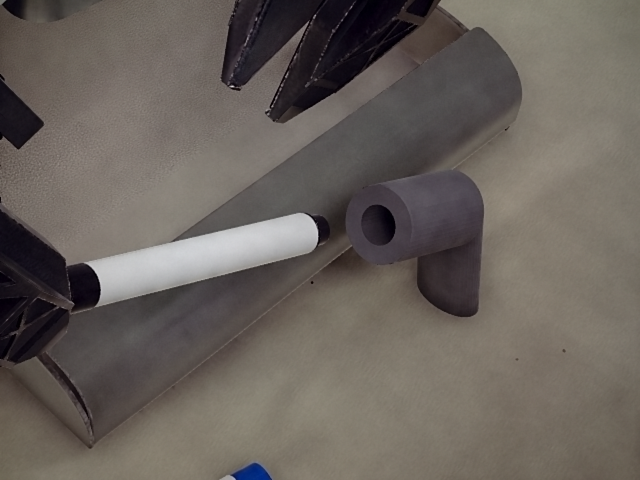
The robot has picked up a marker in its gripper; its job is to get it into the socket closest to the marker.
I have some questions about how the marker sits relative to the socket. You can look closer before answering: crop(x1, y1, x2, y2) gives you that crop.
crop(210, 60, 420, 270)
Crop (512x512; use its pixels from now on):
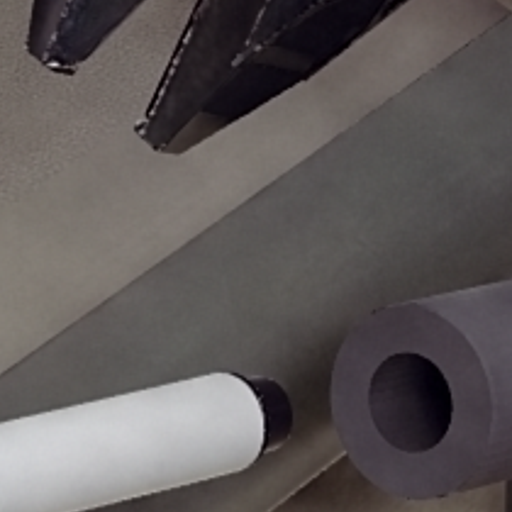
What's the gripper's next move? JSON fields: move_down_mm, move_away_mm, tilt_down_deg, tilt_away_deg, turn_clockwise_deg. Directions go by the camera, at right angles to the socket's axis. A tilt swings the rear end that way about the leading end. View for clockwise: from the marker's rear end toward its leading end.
{"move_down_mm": 2.2, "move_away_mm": 0.4, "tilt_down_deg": 0, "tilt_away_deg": -6, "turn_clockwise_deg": 0}
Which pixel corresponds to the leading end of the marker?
(265, 412)
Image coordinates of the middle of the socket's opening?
(410, 402)
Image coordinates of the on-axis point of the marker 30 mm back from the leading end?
(42, 466)
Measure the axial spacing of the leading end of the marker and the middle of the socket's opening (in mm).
23 mm
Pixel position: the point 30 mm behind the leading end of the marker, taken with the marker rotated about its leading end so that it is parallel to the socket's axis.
(65, 459)
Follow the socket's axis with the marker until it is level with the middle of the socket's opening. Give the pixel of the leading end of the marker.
(408, 379)
